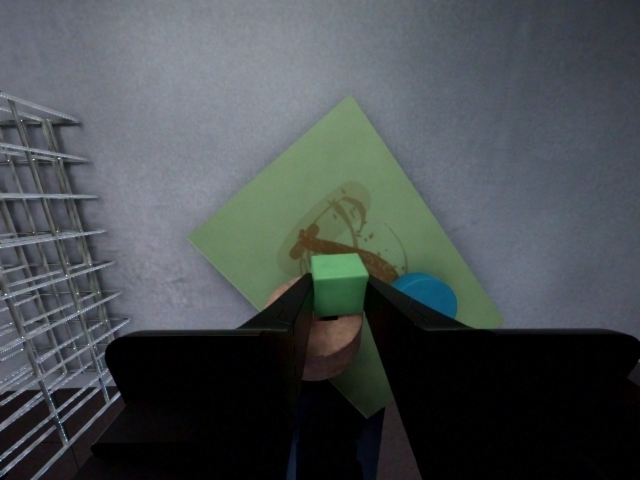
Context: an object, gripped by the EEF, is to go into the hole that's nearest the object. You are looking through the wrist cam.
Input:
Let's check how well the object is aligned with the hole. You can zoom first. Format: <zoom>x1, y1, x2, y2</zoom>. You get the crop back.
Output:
<zoom>260, 220, 430, 390</zoom>
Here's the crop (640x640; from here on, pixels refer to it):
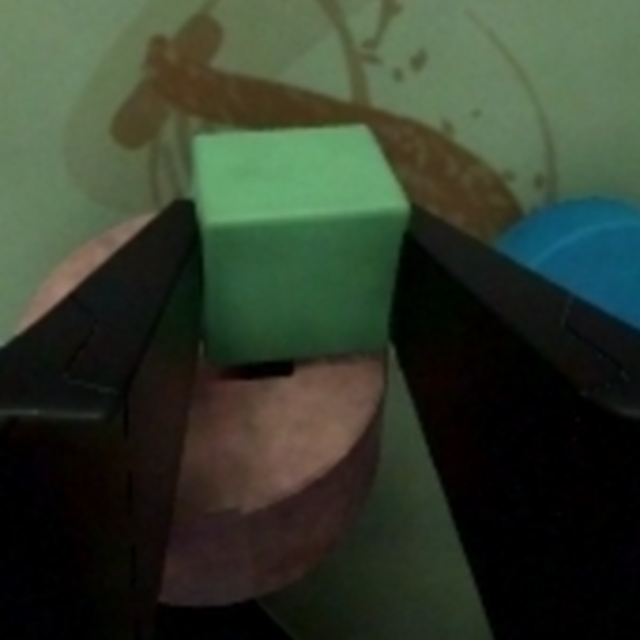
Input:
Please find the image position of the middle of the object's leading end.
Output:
[285, 308]
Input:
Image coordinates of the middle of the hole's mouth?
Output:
[199, 325]
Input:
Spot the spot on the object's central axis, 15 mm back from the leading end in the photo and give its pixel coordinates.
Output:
[290, 234]
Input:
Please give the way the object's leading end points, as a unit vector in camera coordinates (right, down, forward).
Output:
[0.00, 0.88, 0.48]
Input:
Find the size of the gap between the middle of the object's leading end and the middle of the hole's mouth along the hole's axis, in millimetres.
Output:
1.7
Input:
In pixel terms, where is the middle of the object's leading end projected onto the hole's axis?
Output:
[198, 317]
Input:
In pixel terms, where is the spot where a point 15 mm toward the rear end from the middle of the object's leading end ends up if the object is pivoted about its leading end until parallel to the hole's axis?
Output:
[284, 235]
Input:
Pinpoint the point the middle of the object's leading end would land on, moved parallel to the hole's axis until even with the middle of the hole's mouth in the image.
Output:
[285, 316]
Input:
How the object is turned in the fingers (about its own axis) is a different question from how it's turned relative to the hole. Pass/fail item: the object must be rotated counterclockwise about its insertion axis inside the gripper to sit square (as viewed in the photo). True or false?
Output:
False
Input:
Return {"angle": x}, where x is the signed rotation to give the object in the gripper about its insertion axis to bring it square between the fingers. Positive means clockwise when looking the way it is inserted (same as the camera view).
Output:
{"angle": 6}
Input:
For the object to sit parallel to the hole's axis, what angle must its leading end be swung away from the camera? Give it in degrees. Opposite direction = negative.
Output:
1
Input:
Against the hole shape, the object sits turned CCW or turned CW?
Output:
CCW
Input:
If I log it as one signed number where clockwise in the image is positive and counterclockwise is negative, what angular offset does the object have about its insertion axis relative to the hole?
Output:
-4°
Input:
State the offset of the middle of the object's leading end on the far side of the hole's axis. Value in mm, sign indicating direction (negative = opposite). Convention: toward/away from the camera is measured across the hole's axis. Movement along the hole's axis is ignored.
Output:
0.7
